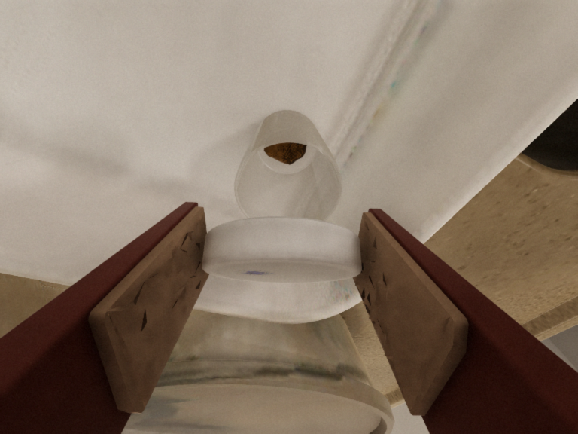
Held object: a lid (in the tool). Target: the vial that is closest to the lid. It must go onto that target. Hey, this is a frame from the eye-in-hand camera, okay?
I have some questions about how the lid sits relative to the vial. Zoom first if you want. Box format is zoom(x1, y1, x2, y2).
zoom(110, 120, 370, 380)
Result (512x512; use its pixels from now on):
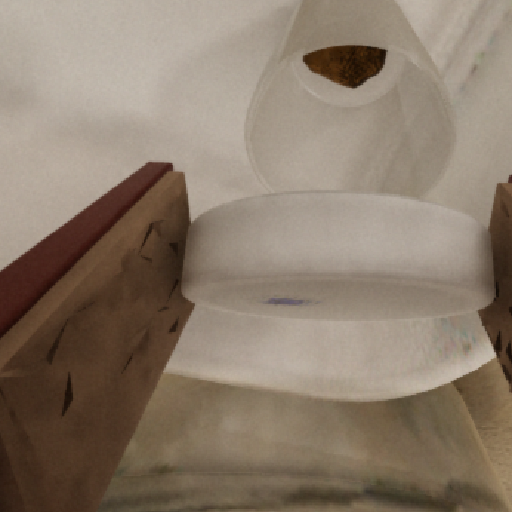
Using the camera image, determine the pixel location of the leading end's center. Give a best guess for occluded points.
[340, 244]
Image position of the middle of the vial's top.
[351, 146]
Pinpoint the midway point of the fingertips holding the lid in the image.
[339, 241]
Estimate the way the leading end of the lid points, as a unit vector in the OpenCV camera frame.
[0.02, -0.92, 0.38]
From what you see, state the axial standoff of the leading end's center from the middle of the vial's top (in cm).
2.23 cm
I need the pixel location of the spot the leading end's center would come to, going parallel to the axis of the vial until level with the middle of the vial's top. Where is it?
[340, 163]
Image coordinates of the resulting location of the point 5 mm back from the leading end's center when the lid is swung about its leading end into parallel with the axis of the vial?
[340, 268]
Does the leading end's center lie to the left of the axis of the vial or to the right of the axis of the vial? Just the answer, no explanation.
left
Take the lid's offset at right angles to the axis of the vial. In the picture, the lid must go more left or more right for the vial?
More right
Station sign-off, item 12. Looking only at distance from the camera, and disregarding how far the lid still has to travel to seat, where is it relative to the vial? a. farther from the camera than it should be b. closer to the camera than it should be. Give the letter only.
a
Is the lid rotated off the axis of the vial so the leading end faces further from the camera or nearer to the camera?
nearer
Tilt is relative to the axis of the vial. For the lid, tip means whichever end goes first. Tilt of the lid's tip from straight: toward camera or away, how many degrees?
Toward, 31°
